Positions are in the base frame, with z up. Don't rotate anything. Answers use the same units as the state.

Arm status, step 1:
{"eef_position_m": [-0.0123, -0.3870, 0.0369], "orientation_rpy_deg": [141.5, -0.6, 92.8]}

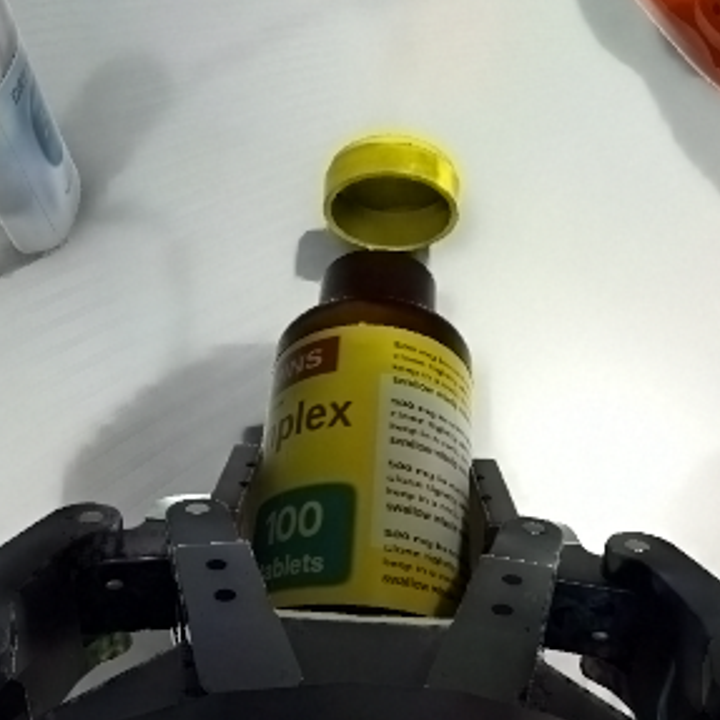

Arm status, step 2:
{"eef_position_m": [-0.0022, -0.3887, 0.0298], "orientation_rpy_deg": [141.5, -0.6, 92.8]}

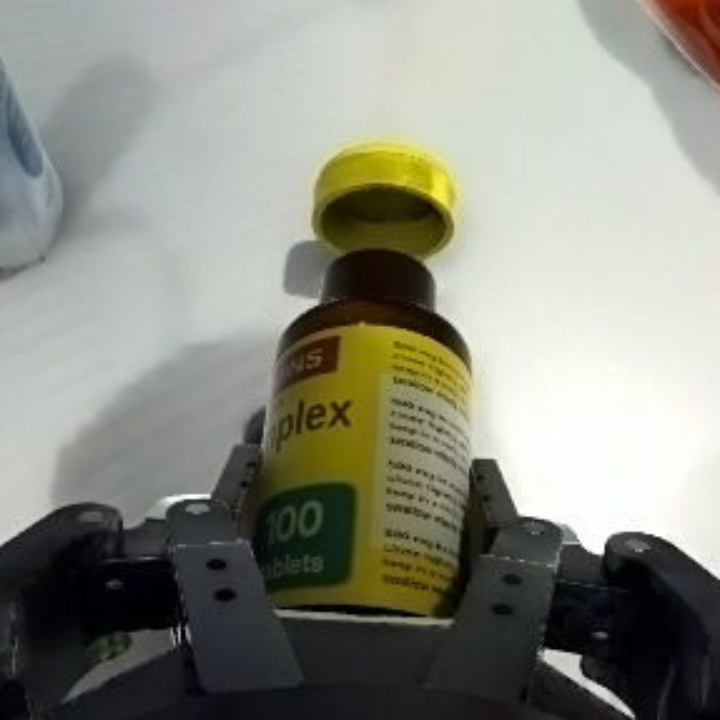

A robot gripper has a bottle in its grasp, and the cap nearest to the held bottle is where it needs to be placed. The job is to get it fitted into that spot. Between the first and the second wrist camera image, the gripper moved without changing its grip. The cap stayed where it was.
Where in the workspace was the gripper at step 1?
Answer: [-0.0123, -0.3870, 0.0369]

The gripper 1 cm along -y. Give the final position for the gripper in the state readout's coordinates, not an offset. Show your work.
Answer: Now at [-0.0022, -0.3887, 0.0298]
Move by [0.0000, -0.0100, 0.0000]
x: -0.0022 + 0.0000 = -0.0022
y: -0.3887 - 0.0100 = -0.3987
z: 0.0298 + 0.0000 = 0.0298
=> [-0.0022, -0.3987, 0.0298]
